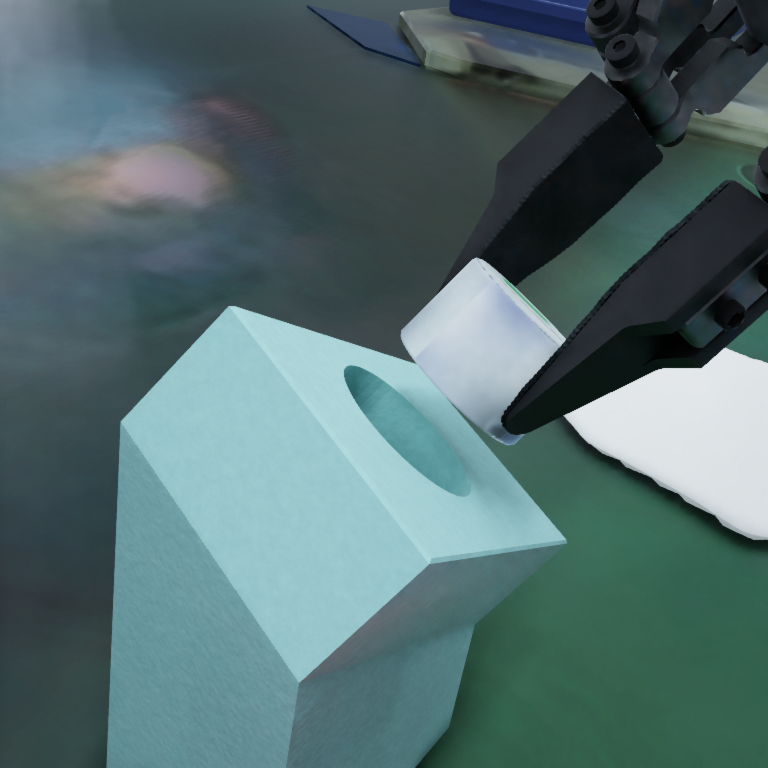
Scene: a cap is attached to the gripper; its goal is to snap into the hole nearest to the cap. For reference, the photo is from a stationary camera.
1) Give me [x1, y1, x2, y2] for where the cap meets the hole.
[210, 210, 560, 560]
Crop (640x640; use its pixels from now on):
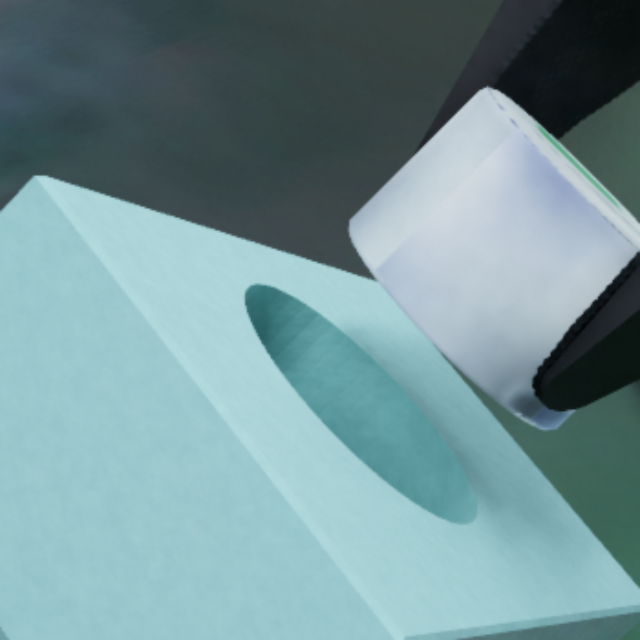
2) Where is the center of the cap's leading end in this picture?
(451, 325)
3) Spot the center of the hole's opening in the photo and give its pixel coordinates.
(363, 401)
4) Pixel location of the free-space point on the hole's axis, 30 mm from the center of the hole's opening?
(565, 206)
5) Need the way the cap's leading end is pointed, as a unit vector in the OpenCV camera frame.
[-0.69, 0.69, 0.22]
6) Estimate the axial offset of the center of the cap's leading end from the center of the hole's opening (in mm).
11.0 mm
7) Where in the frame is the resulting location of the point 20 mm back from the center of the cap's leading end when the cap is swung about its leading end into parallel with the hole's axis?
(582, 198)
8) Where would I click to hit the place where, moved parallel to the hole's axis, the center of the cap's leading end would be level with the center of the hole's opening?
(381, 392)
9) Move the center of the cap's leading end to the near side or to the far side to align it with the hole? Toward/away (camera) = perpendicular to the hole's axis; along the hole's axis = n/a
near side
